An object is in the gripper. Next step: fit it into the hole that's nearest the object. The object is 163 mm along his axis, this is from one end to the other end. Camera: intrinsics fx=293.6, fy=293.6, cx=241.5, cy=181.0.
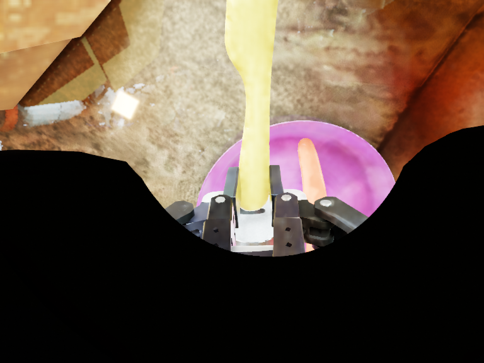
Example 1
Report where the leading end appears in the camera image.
(252, 210)
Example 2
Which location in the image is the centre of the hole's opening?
(250, 211)
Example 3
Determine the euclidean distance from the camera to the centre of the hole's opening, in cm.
22.8 cm
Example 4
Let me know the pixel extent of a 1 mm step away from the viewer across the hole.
1.0
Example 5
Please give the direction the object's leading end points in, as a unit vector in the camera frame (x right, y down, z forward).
[0.02, 0.74, 0.67]
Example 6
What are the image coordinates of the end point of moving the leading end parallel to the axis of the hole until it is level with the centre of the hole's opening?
(250, 221)
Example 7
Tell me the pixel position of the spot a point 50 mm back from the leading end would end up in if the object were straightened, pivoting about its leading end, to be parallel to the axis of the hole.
(258, 157)
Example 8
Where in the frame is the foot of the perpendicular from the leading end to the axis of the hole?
(251, 199)
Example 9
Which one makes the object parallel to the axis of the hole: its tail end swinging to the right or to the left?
Right
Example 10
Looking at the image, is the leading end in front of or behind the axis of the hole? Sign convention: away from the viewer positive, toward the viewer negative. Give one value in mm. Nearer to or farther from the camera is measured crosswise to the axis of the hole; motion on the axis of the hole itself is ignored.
-9.9
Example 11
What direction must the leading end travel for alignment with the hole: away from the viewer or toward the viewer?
Away
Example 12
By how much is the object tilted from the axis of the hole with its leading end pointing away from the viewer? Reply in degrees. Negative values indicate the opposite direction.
-2.3
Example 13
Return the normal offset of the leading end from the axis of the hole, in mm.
10.0 mm
